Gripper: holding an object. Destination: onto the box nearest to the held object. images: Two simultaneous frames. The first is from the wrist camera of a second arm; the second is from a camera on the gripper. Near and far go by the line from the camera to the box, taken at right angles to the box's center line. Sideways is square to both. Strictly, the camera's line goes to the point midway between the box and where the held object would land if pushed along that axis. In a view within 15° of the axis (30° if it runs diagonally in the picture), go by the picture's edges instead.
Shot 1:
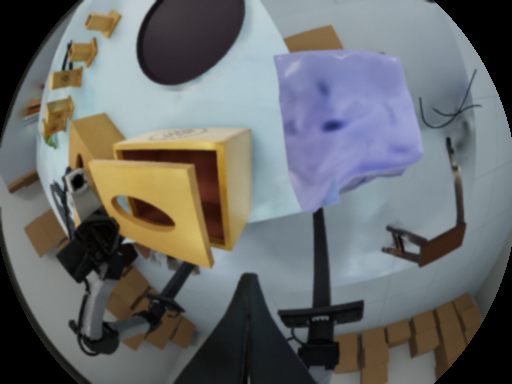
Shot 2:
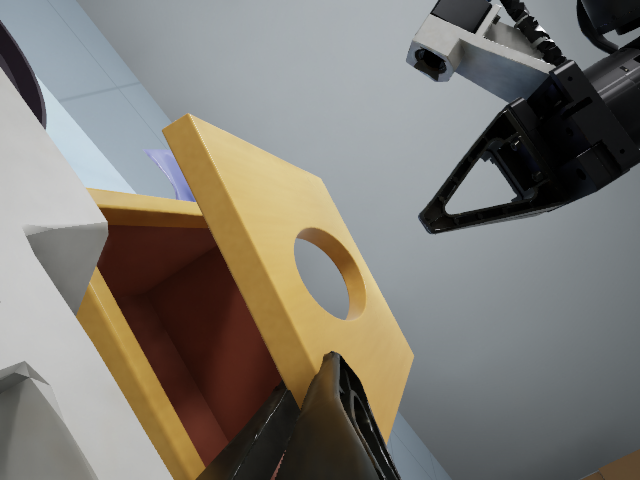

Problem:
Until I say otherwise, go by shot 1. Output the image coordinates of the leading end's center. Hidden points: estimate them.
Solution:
(143, 208)
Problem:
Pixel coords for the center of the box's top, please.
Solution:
(161, 195)
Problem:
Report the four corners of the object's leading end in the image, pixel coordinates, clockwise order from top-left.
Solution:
(93, 159), (194, 164), (214, 262), (122, 229)
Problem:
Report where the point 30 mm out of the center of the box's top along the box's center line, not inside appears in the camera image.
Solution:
(143, 209)
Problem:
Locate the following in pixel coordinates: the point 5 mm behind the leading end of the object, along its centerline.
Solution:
(140, 211)
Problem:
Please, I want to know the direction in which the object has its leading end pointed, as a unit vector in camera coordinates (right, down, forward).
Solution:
[0.23, -0.50, 0.83]
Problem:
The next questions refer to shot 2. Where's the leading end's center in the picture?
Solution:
(316, 284)
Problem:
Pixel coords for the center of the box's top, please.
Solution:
(254, 324)
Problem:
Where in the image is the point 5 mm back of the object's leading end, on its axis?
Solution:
(328, 278)
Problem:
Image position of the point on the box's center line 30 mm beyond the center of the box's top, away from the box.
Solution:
(317, 285)
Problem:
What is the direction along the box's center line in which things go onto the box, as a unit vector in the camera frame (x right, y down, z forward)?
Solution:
[-0.82, 0.53, 0.21]
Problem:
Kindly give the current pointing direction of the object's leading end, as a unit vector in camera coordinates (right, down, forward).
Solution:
[-0.86, 0.47, 0.21]
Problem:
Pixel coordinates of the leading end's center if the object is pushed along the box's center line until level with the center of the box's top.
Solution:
(254, 323)
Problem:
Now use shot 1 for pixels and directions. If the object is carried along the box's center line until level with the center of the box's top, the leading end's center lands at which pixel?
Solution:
(161, 195)
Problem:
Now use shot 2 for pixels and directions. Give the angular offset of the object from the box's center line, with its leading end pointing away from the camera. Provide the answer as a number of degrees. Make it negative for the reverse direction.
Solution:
0
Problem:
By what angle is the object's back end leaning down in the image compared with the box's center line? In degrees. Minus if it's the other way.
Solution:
4
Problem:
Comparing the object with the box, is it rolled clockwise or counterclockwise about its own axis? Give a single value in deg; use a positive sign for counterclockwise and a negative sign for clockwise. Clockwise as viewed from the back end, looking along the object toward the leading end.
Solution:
0
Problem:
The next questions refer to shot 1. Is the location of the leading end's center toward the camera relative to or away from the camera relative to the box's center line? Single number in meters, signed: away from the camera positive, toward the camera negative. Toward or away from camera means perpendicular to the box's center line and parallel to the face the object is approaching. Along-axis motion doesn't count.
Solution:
-0.0002
